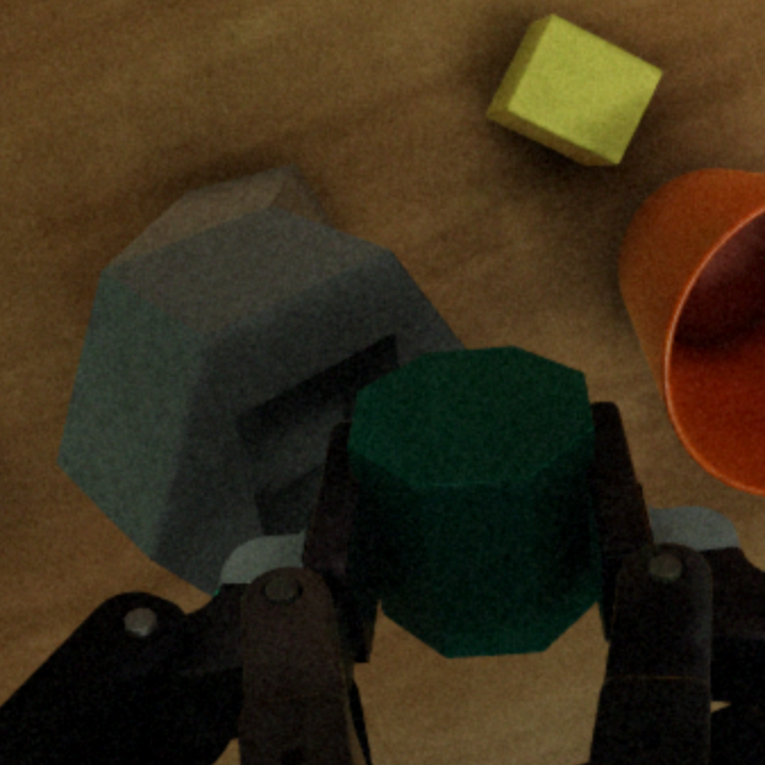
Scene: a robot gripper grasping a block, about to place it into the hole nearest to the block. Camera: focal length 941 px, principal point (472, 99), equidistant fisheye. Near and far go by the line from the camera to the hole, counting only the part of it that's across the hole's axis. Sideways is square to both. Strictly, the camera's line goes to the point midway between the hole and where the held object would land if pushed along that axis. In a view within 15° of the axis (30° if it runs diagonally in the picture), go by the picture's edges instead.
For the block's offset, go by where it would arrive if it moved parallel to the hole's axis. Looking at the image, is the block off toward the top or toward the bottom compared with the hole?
It's off toward the top of the image.

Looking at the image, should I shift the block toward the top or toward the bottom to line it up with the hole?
Shift it toward the bottom of the image.

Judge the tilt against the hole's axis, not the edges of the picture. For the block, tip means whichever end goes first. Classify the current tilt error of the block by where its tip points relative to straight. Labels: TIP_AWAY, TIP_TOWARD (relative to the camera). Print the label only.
TIP_AWAY

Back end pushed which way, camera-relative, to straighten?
Away from the camera.

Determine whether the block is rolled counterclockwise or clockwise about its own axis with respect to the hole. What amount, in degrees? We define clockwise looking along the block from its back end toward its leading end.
Counterclockwise, 1°

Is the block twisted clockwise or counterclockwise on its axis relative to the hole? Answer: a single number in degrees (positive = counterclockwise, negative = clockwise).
1

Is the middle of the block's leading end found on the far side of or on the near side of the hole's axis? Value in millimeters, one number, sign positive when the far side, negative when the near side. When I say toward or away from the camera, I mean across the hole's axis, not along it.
-8.2

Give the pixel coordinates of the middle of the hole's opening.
(334, 456)

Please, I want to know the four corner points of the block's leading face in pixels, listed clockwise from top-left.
(349, 393), (431, 347), (454, 511), (382, 561)

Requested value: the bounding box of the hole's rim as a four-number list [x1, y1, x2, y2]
[234, 331, 415, 576]

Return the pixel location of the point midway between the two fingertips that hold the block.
(478, 455)

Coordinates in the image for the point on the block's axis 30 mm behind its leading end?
(534, 527)

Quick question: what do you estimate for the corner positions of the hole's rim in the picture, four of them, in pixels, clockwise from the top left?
(234, 417), (394, 331), (415, 485), (274, 576)

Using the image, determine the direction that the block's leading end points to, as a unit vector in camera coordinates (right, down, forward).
[-0.71, -0.12, 0.69]

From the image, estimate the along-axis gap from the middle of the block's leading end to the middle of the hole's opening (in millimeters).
22.4 mm

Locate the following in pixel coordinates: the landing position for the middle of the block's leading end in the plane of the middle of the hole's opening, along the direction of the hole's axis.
(326, 413)
